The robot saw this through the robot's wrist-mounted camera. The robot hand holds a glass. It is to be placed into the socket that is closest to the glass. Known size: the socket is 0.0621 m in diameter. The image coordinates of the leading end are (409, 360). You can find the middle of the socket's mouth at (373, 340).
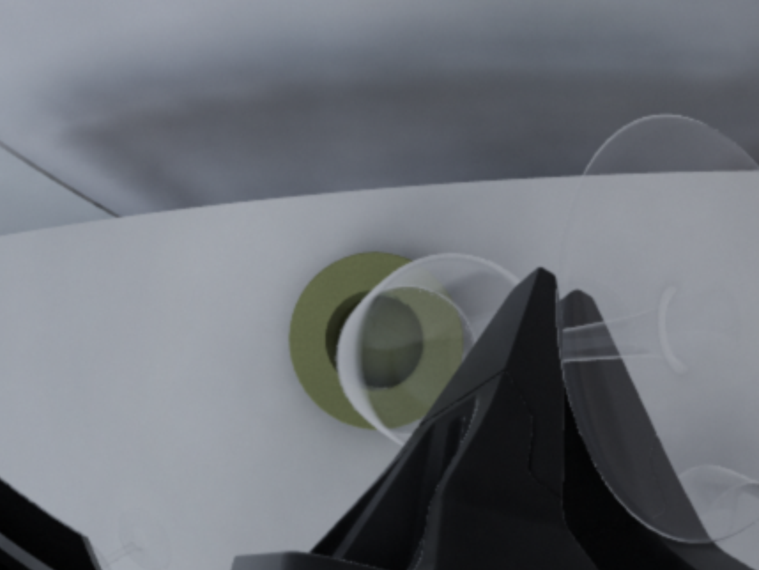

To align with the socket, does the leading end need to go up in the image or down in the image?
Up

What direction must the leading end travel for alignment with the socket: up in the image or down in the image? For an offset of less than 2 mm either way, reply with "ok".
Up

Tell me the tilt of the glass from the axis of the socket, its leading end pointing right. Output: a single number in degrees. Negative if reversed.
-21

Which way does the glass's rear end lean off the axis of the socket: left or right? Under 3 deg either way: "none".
Right

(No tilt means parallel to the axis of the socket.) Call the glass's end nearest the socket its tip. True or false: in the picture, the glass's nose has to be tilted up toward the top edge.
True

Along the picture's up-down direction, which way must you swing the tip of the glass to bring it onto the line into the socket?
Upward

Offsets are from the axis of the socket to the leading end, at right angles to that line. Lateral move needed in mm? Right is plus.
-31.6 mm

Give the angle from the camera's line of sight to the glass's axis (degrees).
17

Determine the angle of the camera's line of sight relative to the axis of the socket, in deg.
9

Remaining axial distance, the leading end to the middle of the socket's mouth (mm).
Unclear when looking along the axis: roughly 104 to 135 mm. A look from the side would settle it.

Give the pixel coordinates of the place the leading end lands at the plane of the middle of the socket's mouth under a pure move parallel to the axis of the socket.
(424, 357)
